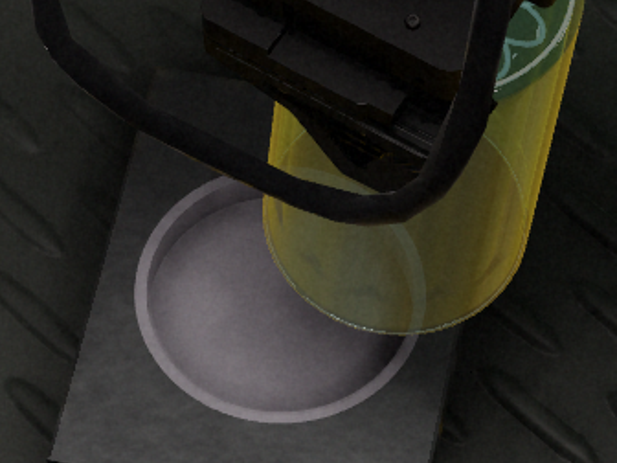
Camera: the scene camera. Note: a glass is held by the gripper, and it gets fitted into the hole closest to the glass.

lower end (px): (395, 214)
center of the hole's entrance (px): (279, 291)
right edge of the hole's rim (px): (414, 296)
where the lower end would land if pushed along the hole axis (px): (393, 232)
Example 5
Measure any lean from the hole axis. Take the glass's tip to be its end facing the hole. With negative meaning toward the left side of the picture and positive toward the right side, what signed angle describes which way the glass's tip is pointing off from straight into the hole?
-2.7°
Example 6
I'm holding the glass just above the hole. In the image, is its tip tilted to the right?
No
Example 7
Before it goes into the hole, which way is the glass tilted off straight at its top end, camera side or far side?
Camera side
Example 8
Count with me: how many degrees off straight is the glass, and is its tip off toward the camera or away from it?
3.1 degrees, away from the camera.
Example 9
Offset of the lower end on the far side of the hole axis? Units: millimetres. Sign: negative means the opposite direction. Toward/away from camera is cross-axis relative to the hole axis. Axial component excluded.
+21
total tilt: 4.1 deg
